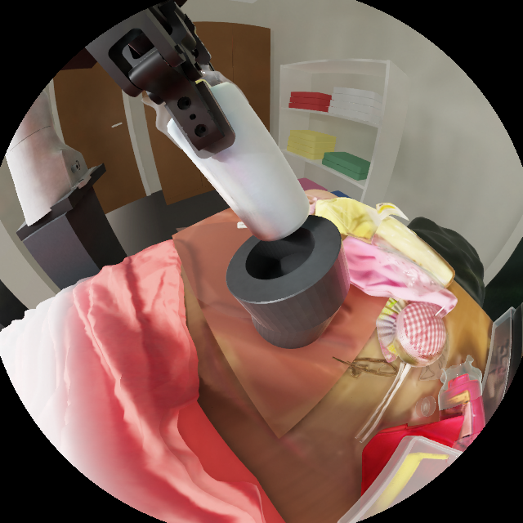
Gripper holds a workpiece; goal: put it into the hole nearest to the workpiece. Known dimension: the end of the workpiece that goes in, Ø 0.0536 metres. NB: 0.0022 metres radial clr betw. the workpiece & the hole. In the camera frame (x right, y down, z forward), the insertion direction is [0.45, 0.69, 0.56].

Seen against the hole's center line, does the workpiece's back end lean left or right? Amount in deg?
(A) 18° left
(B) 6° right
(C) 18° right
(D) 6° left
D
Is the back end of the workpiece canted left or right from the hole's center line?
Left
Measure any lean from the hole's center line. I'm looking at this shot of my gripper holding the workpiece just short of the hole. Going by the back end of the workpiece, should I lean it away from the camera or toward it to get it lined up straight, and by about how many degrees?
Away from the camera, 8°
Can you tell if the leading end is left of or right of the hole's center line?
Right
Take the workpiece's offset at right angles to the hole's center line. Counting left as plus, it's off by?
-13.7 mm
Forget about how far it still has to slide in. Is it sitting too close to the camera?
No
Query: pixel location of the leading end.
(281, 218)
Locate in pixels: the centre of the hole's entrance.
(278, 250)
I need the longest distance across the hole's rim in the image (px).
76
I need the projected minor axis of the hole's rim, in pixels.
43
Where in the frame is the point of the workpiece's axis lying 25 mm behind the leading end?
(266, 195)
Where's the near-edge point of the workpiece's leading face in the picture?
(292, 235)
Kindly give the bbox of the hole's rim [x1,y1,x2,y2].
[245, 226, 314, 279]
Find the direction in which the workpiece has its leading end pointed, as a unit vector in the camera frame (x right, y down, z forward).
[0.52, 0.56, 0.64]
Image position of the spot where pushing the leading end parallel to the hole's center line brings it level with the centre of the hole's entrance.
(287, 230)
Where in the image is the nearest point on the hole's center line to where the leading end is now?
(271, 237)
